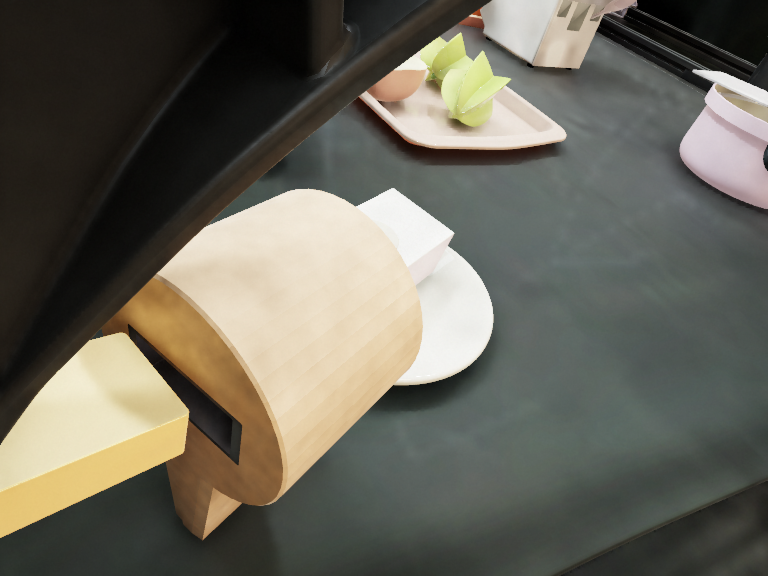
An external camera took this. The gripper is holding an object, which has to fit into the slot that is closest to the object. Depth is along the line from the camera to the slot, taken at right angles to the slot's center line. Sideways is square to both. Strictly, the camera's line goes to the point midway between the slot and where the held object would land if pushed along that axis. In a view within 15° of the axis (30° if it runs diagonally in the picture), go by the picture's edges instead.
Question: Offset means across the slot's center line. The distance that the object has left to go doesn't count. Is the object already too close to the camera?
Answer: Yes

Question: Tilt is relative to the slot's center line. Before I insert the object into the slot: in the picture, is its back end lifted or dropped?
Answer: Lifted

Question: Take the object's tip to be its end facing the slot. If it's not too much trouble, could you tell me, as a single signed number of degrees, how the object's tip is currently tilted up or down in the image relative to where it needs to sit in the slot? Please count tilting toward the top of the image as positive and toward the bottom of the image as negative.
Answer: -14°

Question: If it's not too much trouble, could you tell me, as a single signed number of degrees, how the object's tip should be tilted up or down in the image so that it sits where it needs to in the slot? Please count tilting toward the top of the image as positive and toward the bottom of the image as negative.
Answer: +14°

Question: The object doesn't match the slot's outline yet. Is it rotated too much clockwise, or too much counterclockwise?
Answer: It's rotated too much counterclockwise.

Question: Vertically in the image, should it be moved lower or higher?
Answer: Lower

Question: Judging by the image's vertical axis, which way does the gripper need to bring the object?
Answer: Down
